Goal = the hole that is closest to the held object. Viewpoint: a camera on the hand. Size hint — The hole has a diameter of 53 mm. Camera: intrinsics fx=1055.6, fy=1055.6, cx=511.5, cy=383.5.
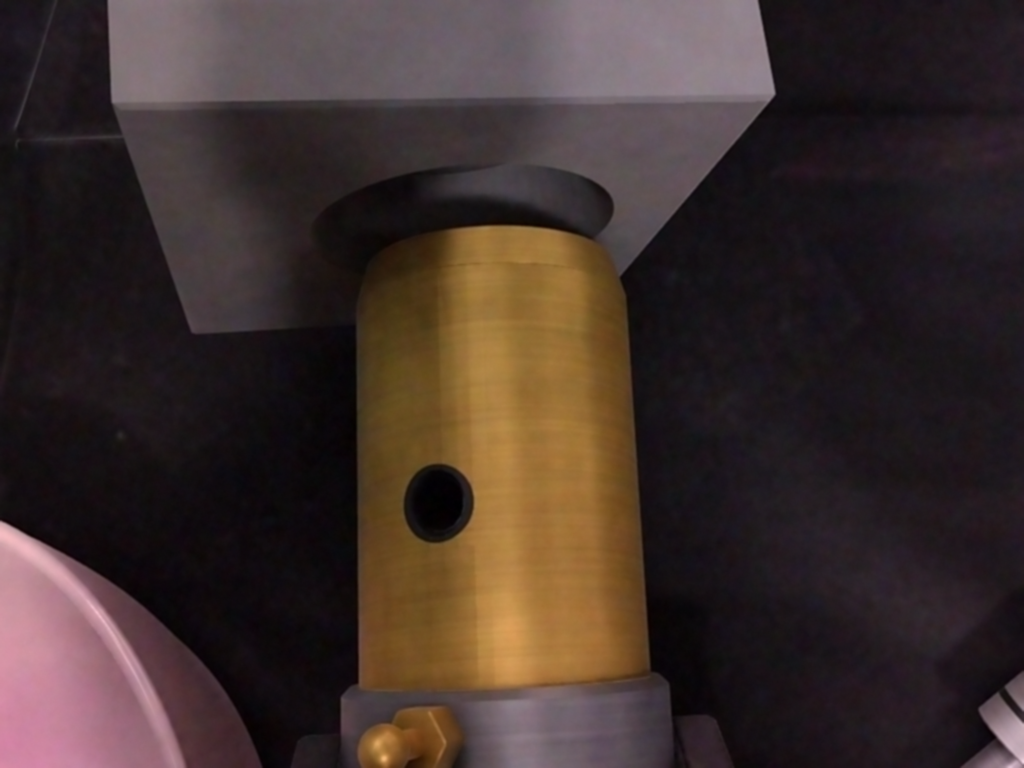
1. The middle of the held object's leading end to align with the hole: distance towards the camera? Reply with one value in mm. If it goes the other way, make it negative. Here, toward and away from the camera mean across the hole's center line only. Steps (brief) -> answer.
Leading end at [490, 269], hole at [462, 229]
Gap along the axis ≈ 2.5 mm
Pushed straight in, it lands at [488, 256]
Its miss has a component of 29.6 px farther from the camera
Scale that way ≈ 1.94 px/mm
Offset = 29.6 / 1.94 = 15.3 mm
=> 15.3

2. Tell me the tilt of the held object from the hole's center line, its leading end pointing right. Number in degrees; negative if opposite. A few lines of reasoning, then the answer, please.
Leading end at [490, 269]
50 mm back along its center line: [500, 536]
If it were straight, that would be at [521, 535]
The difference has a component of 22.0 px left
At about 5.62 px/mm, that's 22.0 / 5.62 = 3.9 mm
Its tail end leans asin(3.9 / 50) = 4° that way, so its leading end points right
=> 4
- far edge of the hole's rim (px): [470, 278]
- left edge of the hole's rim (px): [311, 247]
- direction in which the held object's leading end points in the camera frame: [-0.04, -0.98, 0.22]
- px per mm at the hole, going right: 5.7
